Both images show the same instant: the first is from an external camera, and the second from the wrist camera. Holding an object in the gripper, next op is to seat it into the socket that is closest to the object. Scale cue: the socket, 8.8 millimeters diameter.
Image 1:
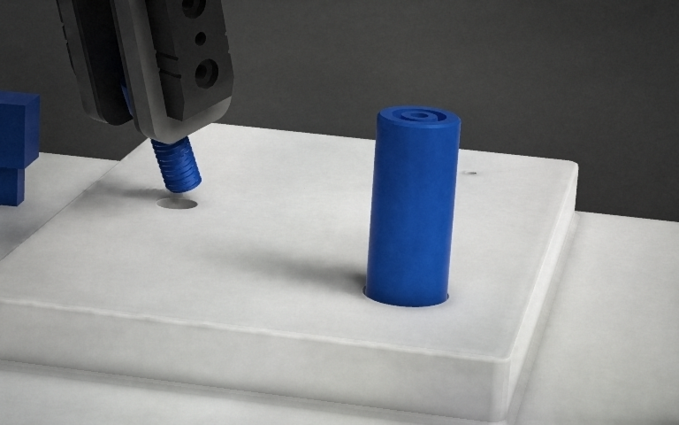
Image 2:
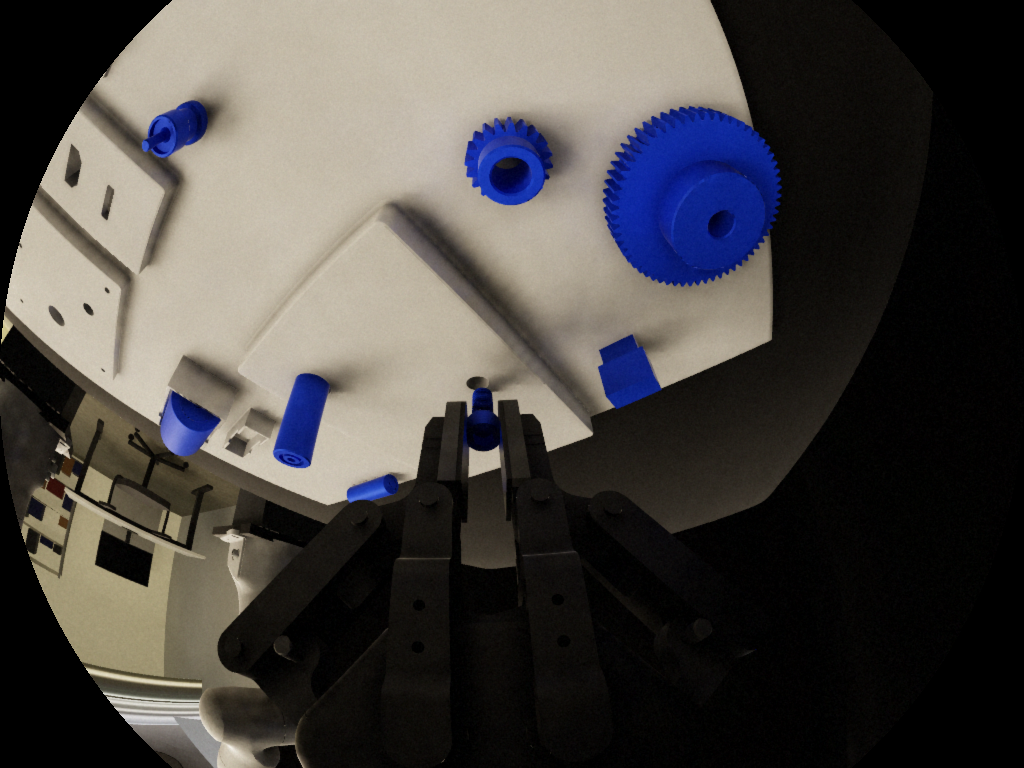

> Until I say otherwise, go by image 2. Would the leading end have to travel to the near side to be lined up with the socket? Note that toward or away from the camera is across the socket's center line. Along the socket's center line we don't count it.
Yes

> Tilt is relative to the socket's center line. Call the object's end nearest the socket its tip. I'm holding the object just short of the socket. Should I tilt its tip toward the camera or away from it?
Toward the camera.
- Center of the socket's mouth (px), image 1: (176, 203)
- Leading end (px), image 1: (183, 183)
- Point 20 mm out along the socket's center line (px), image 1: (180, 114)
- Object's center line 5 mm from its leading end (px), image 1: (177, 164)
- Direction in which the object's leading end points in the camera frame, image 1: [0.23, 0.82, 0.52]
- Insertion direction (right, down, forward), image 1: [-0.06, 0.96, 0.28]
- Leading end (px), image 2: (482, 395)
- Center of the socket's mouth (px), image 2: (477, 383)
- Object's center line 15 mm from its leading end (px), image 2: (482, 415)
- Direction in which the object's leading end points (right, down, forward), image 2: [-0.08, -0.49, 0.87]
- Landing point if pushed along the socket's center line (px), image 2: (482, 388)
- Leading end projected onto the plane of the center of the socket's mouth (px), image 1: (183, 198)
